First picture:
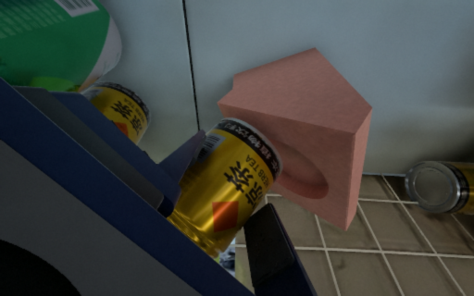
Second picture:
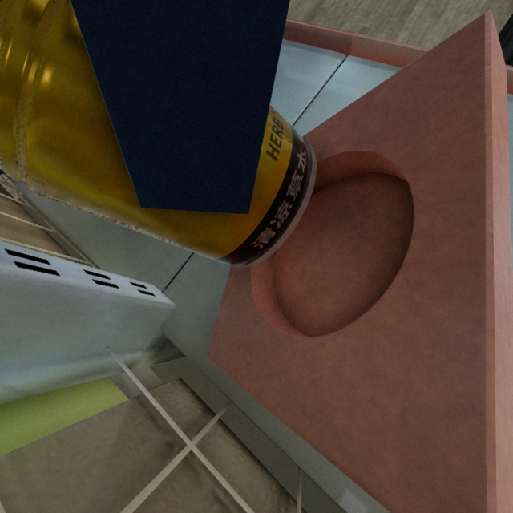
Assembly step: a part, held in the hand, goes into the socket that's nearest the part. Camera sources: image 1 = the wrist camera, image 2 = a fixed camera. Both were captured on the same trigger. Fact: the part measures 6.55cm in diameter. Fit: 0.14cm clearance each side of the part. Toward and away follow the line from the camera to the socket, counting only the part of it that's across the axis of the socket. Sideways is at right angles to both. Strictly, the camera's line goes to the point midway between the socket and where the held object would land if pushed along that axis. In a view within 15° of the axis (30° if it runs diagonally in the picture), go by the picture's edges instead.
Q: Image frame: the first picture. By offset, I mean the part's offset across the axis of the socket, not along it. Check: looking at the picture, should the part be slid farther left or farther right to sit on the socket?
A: Farther right

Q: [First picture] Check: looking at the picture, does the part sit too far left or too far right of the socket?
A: Too far left

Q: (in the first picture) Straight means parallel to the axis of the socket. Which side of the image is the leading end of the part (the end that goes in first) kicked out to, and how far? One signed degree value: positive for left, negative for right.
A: 2°

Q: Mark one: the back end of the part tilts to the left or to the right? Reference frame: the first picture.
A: right

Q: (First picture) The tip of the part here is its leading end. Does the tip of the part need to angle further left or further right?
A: Further right

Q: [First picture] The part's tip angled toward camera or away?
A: away

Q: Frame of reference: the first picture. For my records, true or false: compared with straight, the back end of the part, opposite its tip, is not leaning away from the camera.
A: True
